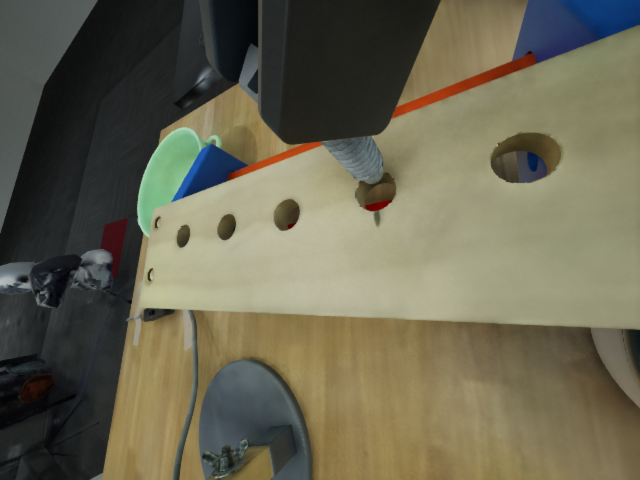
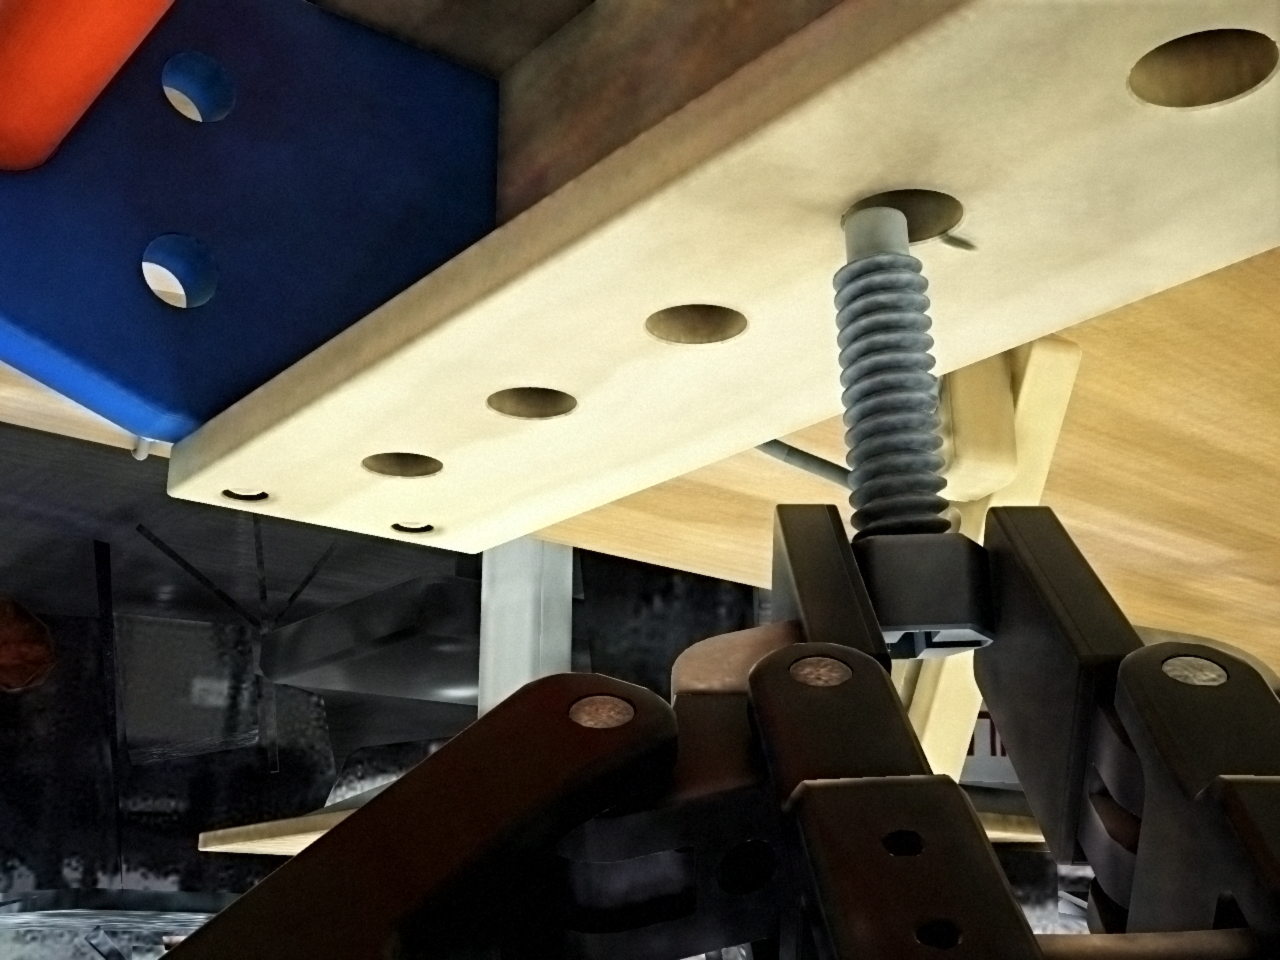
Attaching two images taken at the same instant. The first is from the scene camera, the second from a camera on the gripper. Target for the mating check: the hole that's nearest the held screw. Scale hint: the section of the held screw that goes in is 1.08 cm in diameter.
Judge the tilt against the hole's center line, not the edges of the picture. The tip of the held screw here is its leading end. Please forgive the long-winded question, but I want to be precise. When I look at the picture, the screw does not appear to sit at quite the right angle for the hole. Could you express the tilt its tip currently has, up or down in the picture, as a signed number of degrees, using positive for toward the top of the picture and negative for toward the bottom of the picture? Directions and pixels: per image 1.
+1.8°

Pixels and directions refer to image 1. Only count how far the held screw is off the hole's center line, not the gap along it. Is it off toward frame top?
Yes

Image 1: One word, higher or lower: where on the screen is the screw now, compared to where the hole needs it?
higher

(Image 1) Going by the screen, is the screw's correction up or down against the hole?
The correction is down on the screen.
